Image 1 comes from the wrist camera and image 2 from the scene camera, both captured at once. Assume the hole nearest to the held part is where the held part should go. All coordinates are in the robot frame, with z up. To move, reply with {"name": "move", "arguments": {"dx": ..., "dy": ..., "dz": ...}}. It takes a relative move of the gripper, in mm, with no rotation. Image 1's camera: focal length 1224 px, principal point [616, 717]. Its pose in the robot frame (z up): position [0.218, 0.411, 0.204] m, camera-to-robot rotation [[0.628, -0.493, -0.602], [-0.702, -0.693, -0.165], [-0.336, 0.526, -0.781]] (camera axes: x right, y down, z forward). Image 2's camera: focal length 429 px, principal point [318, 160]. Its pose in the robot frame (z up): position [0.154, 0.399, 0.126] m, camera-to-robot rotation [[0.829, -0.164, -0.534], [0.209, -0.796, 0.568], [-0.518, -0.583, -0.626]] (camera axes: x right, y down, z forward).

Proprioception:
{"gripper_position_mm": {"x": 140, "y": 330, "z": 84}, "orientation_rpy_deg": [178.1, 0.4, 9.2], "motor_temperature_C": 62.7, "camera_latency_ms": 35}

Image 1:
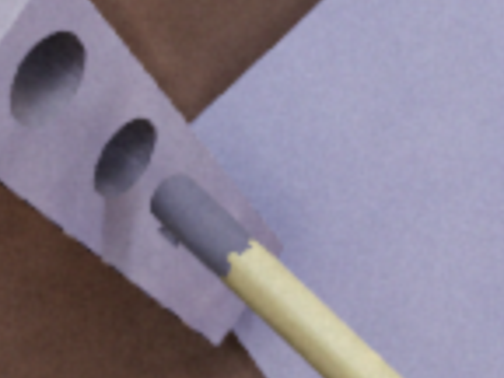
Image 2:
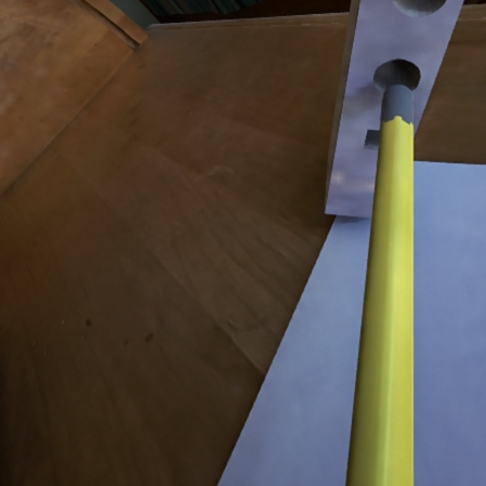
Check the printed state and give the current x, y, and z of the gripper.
{"x": 140, "y": 330, "z": 84}
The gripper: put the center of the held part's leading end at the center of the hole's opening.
{"name": "move", "arguments": {"dx": -1, "dy": 7, "dz": -1}}
